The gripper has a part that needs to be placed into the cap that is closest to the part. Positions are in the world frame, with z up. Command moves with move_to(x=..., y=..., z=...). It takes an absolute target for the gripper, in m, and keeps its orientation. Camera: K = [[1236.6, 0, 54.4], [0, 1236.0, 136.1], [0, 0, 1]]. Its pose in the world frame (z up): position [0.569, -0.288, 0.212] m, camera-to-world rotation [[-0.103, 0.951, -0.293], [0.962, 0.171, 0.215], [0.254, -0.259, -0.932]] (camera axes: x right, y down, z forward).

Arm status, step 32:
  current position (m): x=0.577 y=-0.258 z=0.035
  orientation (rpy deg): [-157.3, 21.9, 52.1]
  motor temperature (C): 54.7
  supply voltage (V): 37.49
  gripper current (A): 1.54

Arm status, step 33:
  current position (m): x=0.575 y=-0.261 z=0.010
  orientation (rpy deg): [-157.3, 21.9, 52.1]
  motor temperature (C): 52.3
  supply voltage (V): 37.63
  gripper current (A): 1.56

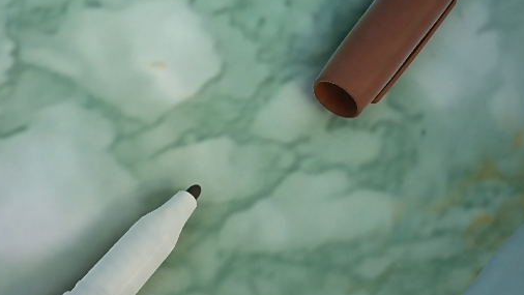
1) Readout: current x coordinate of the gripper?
0.575 m

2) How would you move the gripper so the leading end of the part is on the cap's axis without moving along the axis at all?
move_to(x=0.580, y=-0.253, z=0.011)

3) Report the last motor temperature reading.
52.3 C
